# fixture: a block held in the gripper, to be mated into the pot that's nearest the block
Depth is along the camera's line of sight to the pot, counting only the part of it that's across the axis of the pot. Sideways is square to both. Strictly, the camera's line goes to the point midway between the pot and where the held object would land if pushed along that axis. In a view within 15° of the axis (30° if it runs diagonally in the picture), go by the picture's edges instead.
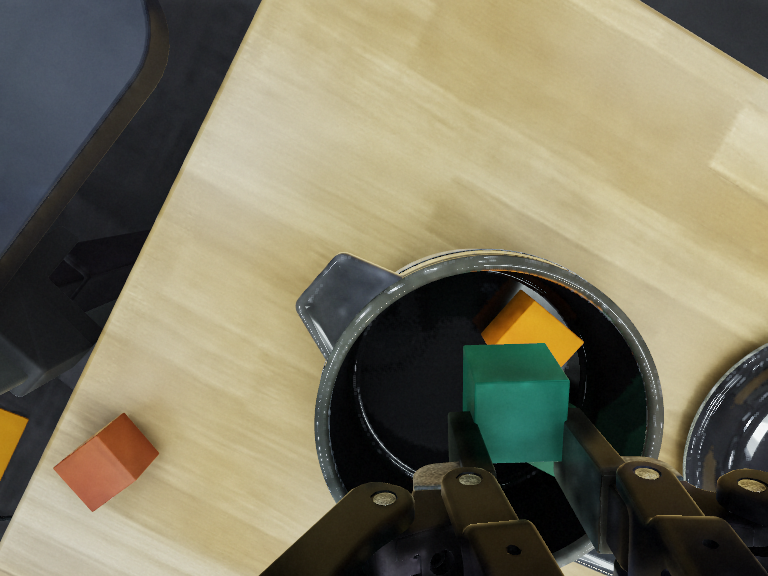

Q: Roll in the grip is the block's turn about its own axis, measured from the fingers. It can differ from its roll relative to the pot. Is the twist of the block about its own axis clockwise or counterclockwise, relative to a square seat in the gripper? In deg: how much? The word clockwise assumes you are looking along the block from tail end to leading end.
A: 0 degrees
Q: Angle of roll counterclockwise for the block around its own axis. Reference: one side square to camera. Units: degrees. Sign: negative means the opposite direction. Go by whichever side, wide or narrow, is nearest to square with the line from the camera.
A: -22
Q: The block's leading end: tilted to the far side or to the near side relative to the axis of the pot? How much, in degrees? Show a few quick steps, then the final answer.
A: If it were straight, the block would be seen about 22° from end-on
It's seen about 29° from end-on
Its tail end leans 29 - 22 = 7° to the far side, so its leading end points to the near side
Final answer: Near side, 7 degrees
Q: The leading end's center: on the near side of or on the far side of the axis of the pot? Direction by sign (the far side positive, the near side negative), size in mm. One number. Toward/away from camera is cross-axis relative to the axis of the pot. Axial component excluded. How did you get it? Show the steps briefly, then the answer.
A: Leading end at (503, 380), pot at (489, 430)
Gap along the axis ≈ 17.3 mm
Pushed straight in, it lands at (493, 363)
Its miss has a component of 59.7 px to the near side
Scale that way ≈ 2.72 px/mm
Offset = 59.7 / 2.72 = 21.9 mm
Final answer: -21.9
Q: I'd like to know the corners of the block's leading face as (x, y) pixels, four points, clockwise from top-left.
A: (462, 344), (545, 342), (541, 414), (462, 417)
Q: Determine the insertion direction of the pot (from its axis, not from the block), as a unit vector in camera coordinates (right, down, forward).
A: [0.02, -0.17, 0.98]
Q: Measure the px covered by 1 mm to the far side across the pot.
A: 2.7
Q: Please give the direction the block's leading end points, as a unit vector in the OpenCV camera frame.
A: [0.01, -0.31, 0.95]
